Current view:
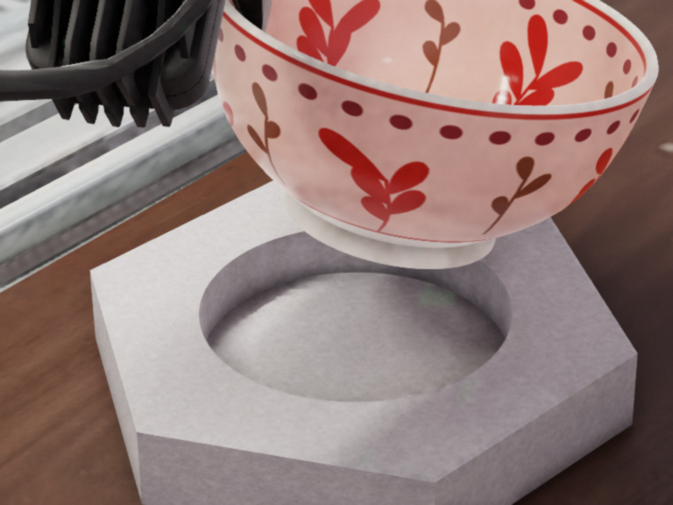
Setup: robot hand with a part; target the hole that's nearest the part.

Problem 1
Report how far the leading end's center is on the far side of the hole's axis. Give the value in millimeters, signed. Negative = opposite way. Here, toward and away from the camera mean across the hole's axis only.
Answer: +20
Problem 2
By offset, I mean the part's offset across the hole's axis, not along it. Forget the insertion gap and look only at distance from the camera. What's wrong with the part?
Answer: Too far from the camera.
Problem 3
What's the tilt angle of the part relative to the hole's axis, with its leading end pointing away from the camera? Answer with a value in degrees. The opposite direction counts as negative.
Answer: -6.3
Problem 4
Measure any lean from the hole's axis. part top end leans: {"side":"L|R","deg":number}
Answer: {"side":"R","deg":11.3}
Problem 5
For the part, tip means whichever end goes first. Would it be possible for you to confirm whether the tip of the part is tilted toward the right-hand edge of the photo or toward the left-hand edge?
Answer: It is tilted toward the left-hand edge.
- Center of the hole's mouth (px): (355, 308)
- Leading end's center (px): (389, 217)
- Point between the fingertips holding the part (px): (235, 32)
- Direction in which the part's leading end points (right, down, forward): [-0.19, 0.88, 0.44]
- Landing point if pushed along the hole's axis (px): (389, 266)
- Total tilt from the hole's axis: 13.0°
